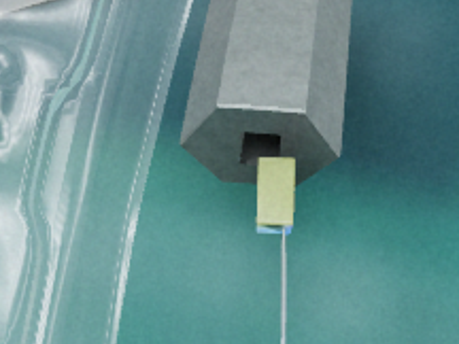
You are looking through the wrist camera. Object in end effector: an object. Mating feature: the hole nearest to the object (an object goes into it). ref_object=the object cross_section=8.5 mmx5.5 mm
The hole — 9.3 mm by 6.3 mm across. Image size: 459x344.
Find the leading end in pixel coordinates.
(276, 162)
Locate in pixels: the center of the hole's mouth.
(259, 149)
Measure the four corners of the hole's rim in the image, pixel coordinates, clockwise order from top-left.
(239, 131), (281, 134), (278, 167), (239, 164)
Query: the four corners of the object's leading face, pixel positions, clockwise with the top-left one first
(258, 155), (295, 156), (292, 169), (258, 168)
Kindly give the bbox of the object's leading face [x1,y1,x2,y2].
[258, 155, 295, 169]
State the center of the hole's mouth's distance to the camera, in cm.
11.1 cm
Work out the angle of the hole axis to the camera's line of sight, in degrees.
55°
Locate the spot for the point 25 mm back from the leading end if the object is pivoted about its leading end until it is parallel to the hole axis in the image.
(260, 300)
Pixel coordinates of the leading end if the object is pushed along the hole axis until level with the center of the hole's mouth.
(276, 156)
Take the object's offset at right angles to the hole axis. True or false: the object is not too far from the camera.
False
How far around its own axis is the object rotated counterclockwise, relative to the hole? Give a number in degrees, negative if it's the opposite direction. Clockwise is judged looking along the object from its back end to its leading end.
-1
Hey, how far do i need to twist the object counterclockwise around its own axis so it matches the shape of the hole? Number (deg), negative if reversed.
1
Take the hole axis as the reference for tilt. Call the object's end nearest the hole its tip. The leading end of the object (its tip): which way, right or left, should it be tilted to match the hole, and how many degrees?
Right, 5°
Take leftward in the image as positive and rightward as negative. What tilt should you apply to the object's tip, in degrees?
-5°
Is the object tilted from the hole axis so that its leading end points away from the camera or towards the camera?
Towards
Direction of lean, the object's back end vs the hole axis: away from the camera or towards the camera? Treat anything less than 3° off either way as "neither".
Away
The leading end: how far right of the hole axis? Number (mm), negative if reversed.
3
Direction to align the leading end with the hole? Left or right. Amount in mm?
Left, 3 mm
